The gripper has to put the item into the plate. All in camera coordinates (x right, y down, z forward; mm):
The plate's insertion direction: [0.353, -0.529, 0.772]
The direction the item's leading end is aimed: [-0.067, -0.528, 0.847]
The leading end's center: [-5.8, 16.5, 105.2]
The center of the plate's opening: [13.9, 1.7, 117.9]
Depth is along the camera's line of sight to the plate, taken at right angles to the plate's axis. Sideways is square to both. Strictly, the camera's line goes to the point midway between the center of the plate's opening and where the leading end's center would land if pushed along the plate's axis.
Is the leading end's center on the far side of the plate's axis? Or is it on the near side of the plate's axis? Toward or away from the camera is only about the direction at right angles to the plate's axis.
far side

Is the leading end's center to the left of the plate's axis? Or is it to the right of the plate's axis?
left

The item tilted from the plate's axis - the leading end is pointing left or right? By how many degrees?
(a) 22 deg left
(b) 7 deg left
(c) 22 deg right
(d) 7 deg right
a

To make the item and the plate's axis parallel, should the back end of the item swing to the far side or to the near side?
far side
